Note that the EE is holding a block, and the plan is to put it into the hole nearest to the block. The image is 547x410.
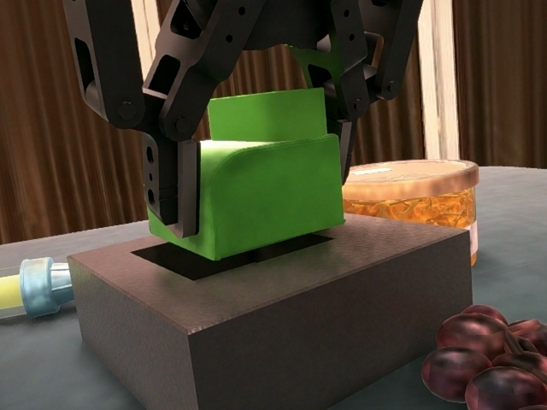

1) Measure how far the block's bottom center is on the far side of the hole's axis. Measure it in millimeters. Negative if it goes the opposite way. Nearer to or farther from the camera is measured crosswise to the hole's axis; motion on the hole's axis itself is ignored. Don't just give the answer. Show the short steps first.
Bottom at [244, 228], hole at [228, 245]
Gap along the axis ≈ 5.1 mm
Pushed straight in, it lands at [245, 240]
Its miss has a component of 3.3 px away from the camera
Scale that way ≈ 0.56 px/mm
Offset = 3.3 / 0.56 = 5.9 mm
Answer: 5.9

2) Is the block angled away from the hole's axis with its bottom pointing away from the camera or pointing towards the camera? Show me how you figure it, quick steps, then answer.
If it were straight, the block would be seen about 78° from end-on
It's seen about 76° from end-on
Its top leans 78 - 76 = 2° towards the camera, so its bottom points away from the camera
Answer: away

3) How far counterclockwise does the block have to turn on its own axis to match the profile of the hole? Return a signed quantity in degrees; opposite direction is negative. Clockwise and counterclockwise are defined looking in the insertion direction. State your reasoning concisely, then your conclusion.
Across its bottom, its midline runs from [178, 245] to [300, 214]
Matched to the hole, that would run from [179, 246] to [299, 214]
So it's rolled about 1° clockwise
Answer: 1

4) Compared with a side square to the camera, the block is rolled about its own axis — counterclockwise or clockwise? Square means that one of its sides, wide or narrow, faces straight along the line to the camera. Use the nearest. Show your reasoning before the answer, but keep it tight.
Across its bottom, its midline runs from [178, 245] to [300, 214]
Square to the camera, that would run from [172, 236] to [315, 220]
So it's rolled about 30° counterclockwise
Answer: counterclockwise

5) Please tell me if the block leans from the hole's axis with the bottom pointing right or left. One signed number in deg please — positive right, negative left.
-1

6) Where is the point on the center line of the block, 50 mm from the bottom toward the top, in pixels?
[231, 113]

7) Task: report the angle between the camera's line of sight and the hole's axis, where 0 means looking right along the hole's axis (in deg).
76°

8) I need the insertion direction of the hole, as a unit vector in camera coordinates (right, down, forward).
[0.11, 0.98, 0.18]

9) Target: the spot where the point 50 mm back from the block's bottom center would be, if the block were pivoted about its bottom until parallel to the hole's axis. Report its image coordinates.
[230, 113]
